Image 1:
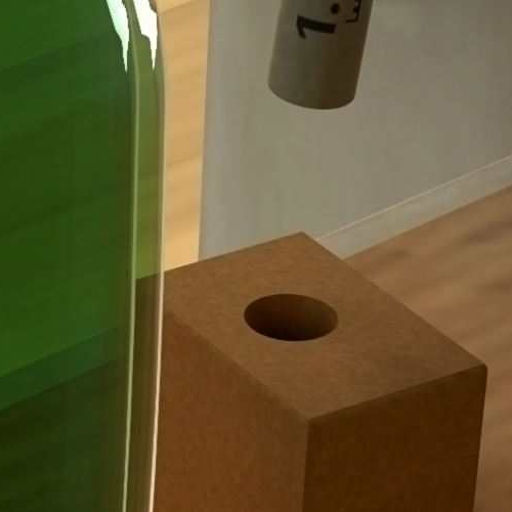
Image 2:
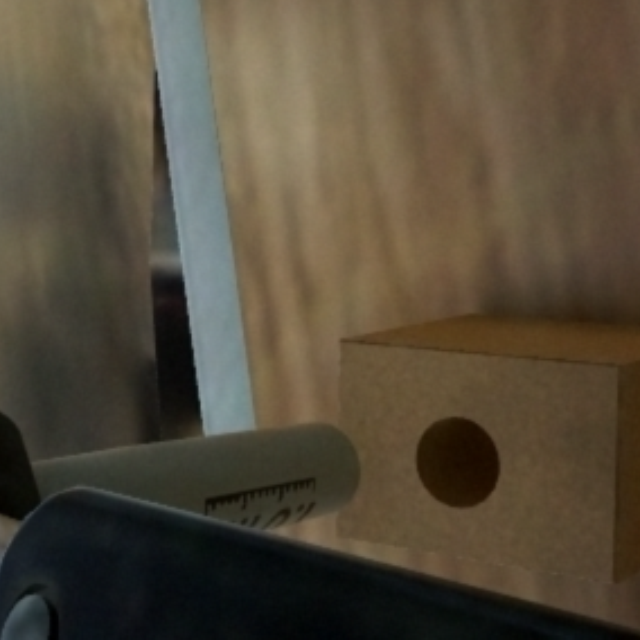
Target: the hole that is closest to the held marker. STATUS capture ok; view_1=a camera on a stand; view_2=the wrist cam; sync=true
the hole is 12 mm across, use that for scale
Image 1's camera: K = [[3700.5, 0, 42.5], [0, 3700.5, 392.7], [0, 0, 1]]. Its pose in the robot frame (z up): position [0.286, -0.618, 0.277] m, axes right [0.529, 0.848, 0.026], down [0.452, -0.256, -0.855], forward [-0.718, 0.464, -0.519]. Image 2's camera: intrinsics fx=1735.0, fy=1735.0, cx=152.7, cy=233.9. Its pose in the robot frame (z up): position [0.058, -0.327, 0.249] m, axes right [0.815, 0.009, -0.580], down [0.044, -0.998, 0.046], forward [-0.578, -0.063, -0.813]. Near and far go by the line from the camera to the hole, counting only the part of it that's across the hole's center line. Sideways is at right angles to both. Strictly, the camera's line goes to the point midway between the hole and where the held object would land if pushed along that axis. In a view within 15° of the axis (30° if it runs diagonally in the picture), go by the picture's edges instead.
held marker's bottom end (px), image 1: (310, 89)
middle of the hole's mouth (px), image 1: (291, 317)
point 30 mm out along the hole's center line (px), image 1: (306, 106)
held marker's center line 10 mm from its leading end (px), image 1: (324, 17)
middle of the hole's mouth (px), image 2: (457, 462)
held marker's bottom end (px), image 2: (318, 468)
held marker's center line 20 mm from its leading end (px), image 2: (235, 483)
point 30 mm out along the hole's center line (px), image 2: (345, 501)
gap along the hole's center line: 30 mm
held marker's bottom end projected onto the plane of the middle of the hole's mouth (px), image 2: (431, 433)
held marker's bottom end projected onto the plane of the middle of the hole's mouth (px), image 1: (296, 297)
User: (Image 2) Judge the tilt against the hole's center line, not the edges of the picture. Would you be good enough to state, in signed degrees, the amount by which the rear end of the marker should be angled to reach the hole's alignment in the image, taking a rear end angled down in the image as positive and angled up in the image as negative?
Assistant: +3.0°
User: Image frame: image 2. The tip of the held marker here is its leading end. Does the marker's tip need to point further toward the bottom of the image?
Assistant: No
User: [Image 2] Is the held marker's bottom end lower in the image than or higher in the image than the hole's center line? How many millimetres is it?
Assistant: 5 mm higher
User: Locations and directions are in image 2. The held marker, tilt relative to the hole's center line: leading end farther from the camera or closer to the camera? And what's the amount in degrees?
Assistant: 5.0° farther
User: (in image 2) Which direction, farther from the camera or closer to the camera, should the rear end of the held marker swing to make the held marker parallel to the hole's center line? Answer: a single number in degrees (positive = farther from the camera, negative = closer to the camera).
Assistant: +5.0
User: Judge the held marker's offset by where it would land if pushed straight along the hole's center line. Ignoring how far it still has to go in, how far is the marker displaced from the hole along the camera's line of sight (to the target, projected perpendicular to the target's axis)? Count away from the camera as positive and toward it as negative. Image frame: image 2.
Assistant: +2 mm
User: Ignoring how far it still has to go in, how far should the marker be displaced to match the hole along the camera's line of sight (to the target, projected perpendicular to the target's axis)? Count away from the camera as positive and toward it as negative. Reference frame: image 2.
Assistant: -2 mm
